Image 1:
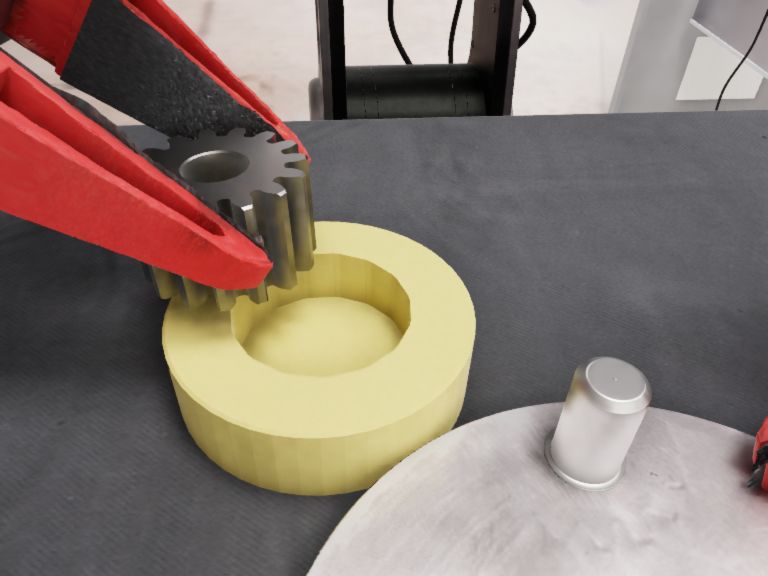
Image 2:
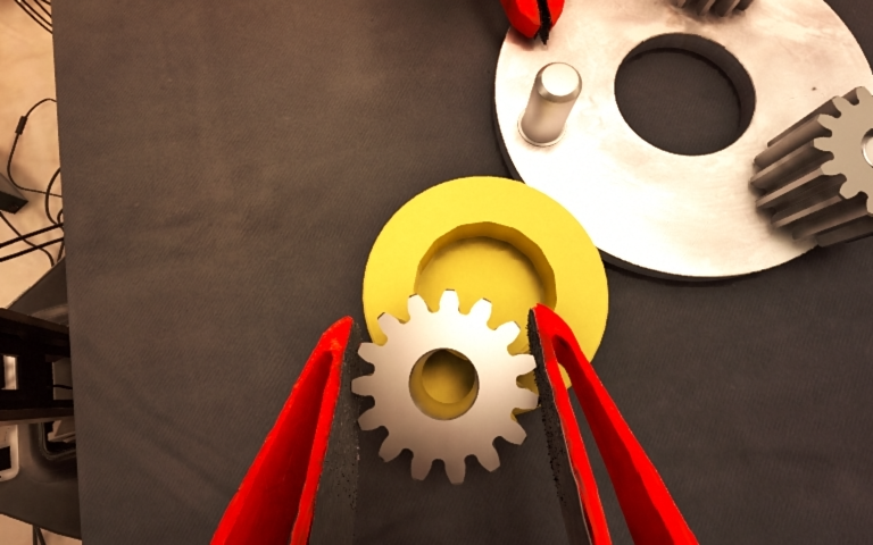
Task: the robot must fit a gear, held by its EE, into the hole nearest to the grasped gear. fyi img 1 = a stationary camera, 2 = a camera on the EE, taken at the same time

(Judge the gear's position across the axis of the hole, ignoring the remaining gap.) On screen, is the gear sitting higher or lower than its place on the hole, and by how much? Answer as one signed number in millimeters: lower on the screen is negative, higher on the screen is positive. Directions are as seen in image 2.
-25 mm

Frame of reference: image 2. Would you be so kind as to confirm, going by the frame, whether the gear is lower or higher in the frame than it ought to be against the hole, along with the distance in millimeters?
Lower, 25 mm

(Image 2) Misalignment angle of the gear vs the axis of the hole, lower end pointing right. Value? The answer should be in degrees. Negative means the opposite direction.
2

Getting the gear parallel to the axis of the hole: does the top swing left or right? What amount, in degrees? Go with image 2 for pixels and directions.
2° right

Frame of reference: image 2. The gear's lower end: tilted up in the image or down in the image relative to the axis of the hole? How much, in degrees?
3° up

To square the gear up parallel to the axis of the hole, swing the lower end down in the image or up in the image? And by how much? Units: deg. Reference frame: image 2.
3° down

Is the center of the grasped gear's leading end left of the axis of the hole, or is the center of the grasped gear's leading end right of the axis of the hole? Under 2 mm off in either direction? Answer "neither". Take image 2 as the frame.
Left

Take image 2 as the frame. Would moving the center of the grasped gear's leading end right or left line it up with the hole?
Right
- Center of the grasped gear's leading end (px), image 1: (232, 258)
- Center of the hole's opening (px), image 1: (321, 308)
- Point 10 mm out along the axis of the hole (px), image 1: (319, 276)
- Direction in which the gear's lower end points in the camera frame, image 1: [0.01, 0.79, 0.62]
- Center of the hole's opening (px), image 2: (484, 289)
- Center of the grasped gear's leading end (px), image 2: (448, 375)
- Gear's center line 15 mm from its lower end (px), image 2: (445, 379)
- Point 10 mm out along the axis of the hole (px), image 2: (488, 283)
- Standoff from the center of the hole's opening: 3 mm
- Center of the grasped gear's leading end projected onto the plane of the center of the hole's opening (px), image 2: (448, 375)
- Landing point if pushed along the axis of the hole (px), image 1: (234, 268)
